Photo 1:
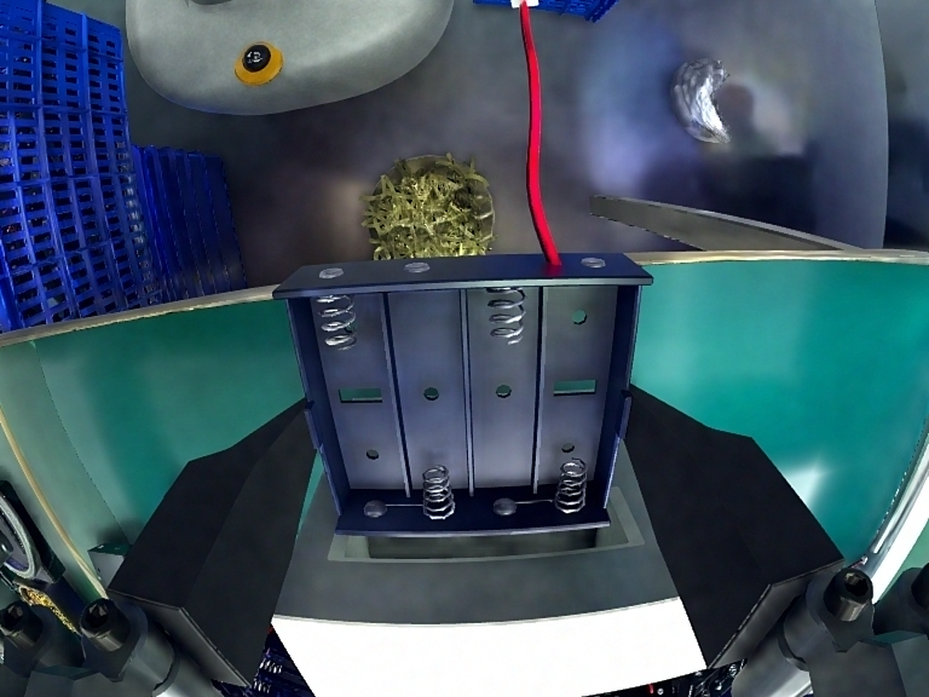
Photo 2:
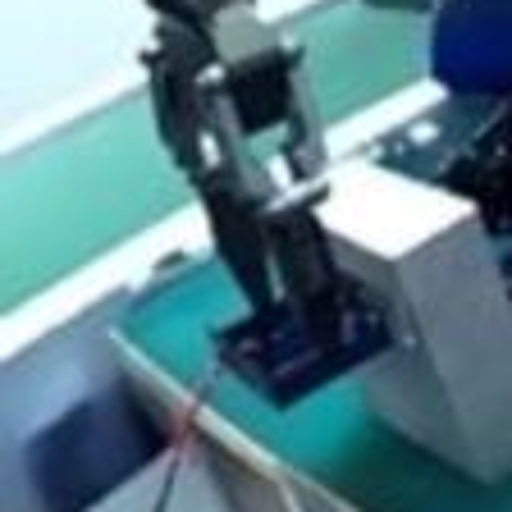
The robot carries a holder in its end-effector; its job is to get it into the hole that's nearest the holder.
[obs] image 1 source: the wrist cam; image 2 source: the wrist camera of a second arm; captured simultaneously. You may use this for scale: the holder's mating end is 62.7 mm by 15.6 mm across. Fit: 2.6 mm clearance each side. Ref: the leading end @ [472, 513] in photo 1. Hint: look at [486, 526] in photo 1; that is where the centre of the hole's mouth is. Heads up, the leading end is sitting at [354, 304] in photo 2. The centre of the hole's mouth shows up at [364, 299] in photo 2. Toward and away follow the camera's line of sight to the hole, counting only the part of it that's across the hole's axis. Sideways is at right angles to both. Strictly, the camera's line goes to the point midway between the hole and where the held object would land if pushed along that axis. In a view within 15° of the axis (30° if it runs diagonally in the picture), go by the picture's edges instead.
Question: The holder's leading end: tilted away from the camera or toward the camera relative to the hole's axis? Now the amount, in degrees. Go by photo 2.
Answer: away, 2°

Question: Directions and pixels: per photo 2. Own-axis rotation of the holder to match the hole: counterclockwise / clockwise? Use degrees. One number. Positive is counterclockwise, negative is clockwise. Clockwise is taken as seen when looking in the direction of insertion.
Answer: 1

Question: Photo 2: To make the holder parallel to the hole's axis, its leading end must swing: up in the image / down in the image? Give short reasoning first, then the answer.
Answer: Leading end at [354, 304]
50 mm back along its center line: [256, 358]
If it were straight, that would be at [259, 366]
The difference has a component of 8.7 px up in the image
At about 2.79 px/mm, that's 8.7 / 2.79 = 3.1 mm
Its back end leans asin(3.1 / 50) = 4° that way, so its leading end points down in the image
Answer: up

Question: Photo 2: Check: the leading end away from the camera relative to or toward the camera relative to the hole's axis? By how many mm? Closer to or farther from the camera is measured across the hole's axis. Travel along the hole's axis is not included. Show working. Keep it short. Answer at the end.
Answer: Photo 2: leading end at [354, 304], hole at [364, 299]
Photo 1: leading end at [472, 513], hole at [486, 526]
Let g be the gap along the axis, d the offset away from photo 2's camera, and s the offset downward in photo 2
s ≈ -0.6 mm
In photo 2 it looks 5.0 mm out along the axis: 0.95 g + 0.31 d = 5.0
In photo 1 it looks -3.2 mm across the axis (right is positive): 0.88 d - 0.47 s = -3.2
Solving: g = 6.6 mm, d = -4.0 mm
Answer: toward, 4.0 mm
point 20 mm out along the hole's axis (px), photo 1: [485, 462]
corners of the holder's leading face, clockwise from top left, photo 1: [348, 491], [595, 483], [610, 528], [335, 537]
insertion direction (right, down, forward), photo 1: [0.03, 0.93, 0.37]
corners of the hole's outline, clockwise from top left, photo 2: [321, 257], [393, 296], [412, 344], [339, 302]
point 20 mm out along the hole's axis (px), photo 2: [327, 323]
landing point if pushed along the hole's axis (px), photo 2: [366, 296]
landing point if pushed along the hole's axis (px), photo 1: [472, 533]

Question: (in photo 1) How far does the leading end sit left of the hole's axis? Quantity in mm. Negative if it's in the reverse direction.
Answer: 3.3

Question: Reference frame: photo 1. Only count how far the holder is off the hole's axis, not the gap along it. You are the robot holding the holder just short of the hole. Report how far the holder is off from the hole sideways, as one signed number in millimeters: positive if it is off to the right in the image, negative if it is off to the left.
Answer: -3.3 mm
